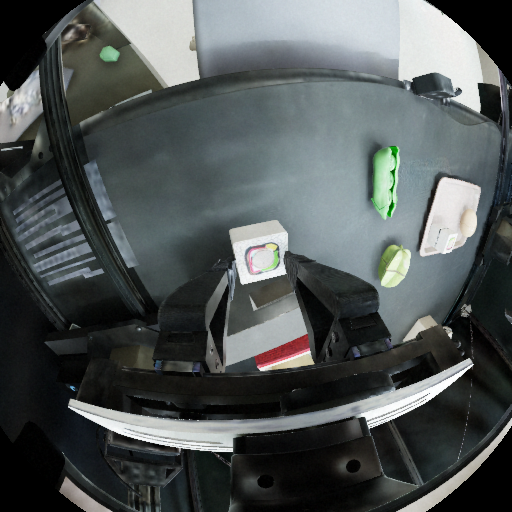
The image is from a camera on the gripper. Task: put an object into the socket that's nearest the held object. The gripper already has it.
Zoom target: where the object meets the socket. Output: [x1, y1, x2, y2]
[220, 190, 360, 330]
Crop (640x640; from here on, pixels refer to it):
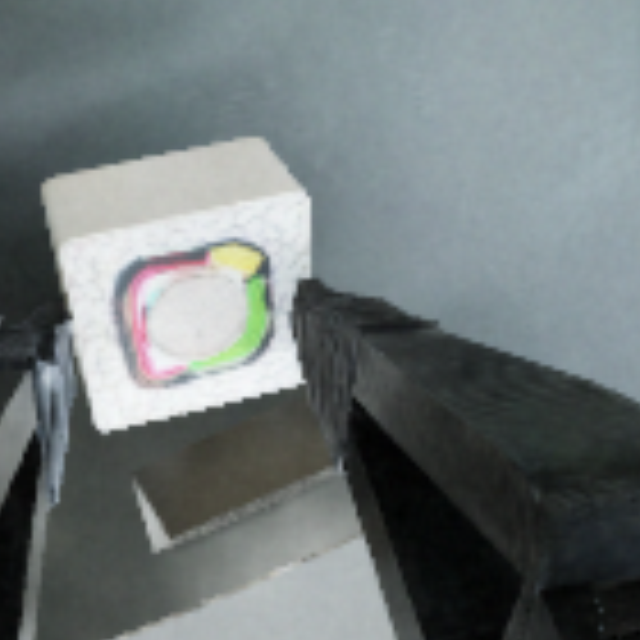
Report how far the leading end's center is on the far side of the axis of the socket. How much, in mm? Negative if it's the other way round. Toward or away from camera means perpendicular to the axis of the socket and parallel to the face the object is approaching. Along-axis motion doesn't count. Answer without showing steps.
-0.2
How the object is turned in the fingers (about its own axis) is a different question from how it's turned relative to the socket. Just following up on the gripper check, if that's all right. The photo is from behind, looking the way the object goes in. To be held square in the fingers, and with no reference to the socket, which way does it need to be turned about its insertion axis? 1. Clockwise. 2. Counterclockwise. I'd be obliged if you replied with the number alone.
1
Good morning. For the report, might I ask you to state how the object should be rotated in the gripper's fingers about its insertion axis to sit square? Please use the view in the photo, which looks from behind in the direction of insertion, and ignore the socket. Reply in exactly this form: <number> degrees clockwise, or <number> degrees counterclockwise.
9.8 degrees clockwise
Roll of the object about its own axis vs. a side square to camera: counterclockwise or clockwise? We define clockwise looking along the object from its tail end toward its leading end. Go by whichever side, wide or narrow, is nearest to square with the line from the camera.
counterclockwise
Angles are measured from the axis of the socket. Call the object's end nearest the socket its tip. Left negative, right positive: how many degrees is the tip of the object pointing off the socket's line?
-14.3°
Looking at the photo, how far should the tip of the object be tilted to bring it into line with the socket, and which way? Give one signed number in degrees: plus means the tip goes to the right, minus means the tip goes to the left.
14.3°
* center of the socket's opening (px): (236, 469)
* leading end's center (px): (191, 370)
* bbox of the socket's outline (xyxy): [130, 391, 352, 554]
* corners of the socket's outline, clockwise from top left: (130, 471), (309, 391), (352, 466), (154, 554)
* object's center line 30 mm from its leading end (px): (174, 219)
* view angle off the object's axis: 50.9°
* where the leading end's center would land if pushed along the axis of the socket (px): (237, 469)
